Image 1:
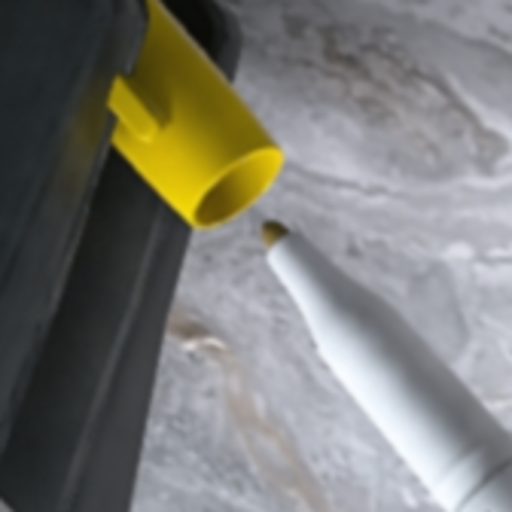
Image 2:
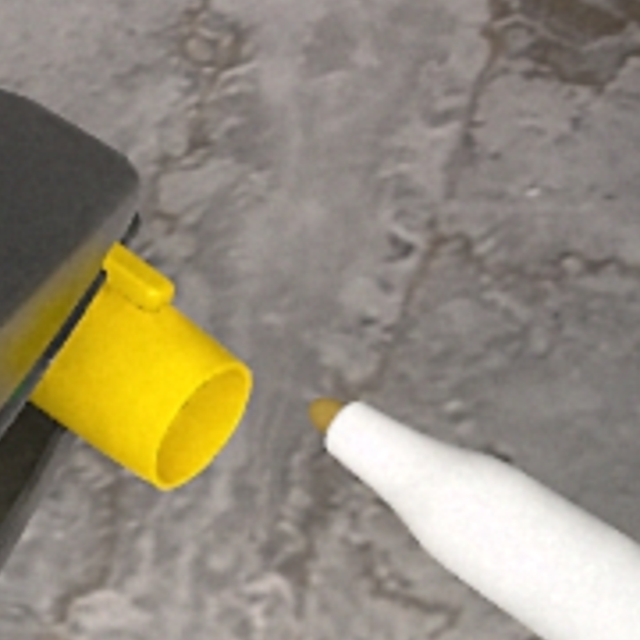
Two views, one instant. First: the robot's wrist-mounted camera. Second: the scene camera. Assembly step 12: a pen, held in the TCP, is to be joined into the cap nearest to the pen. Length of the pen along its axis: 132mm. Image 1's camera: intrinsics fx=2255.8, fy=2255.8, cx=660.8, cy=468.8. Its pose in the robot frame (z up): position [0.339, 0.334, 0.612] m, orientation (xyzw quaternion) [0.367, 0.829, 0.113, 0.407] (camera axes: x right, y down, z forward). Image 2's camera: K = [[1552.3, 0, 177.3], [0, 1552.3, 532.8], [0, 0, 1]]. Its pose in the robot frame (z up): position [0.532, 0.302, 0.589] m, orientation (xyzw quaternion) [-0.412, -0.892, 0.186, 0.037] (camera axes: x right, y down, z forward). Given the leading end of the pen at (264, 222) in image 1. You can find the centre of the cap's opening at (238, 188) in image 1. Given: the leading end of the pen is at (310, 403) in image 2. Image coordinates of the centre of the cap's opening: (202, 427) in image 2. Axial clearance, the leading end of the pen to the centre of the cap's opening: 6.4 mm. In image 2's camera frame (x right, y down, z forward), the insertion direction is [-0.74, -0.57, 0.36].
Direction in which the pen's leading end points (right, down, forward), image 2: [-0.74, -0.55, 0.38]
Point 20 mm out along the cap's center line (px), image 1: (375, 345)
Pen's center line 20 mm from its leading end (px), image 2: (551, 565)
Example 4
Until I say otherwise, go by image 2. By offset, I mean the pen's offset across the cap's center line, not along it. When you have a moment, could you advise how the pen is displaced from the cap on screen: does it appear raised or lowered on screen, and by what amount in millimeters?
Raised, 6 mm
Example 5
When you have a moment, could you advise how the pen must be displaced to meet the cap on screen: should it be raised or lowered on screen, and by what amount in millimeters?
Lowered, 6 mm
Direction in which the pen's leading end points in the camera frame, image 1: [-0.65, -0.74, 0.17]
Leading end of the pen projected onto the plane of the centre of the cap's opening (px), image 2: (240, 354)
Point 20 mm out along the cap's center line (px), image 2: (423, 587)
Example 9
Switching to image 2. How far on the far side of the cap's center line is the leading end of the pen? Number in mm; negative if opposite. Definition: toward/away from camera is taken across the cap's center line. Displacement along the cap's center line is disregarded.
-2
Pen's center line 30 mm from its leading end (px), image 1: (476, 470)
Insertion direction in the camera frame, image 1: [-0.66, -0.74, 0.16]
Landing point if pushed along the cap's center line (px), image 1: (219, 171)
